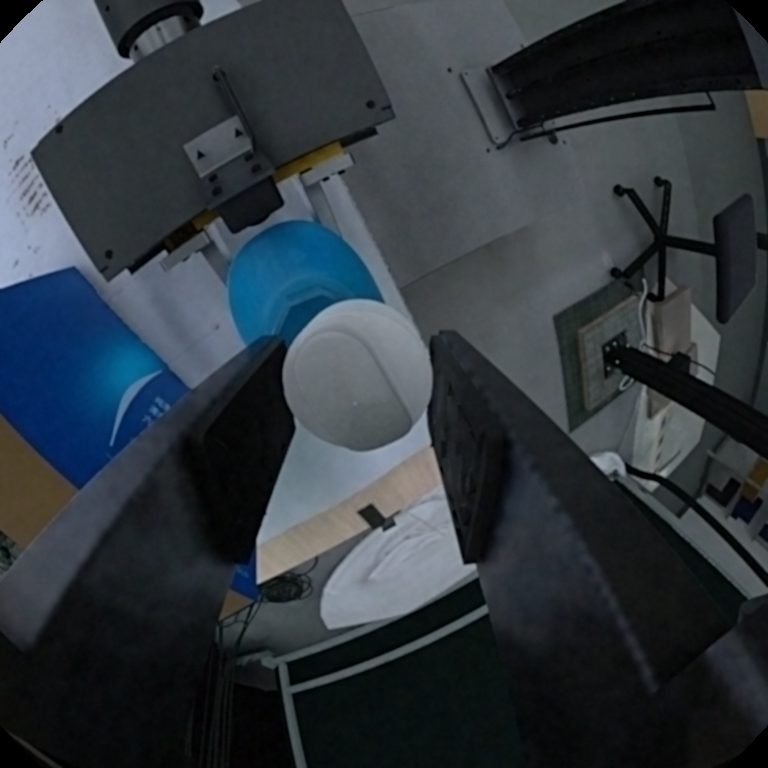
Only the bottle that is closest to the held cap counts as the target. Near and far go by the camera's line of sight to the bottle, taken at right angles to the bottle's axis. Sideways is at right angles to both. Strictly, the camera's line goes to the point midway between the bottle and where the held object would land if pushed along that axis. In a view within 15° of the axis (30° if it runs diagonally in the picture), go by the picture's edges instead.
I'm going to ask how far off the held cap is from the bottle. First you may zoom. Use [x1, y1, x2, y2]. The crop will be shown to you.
[210, 230, 450, 470]
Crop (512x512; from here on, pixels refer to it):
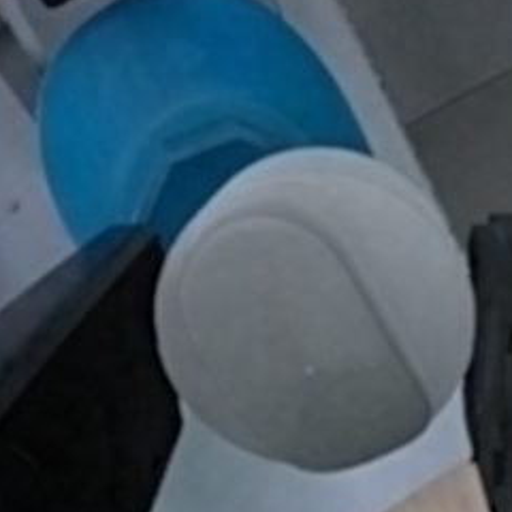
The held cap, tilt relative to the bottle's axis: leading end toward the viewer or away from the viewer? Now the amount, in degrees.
8 degrees away
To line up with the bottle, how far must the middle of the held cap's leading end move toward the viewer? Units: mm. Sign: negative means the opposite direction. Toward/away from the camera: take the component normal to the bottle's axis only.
6.7
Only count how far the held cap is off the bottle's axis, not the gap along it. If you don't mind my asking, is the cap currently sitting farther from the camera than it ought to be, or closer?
farther
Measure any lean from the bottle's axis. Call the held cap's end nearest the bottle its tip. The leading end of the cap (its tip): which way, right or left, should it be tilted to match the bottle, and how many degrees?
Left, 13°
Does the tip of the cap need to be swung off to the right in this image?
No.
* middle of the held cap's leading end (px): (319, 280)
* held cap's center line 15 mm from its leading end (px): (313, 328)
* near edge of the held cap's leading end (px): (261, 160)
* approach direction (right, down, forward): [-0.28, -0.39, 0.88]
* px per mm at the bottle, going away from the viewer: 7.2
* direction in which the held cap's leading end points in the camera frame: [-0.02, -0.39, 0.92]
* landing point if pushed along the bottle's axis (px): (297, 246)
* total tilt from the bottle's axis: 15 degrees
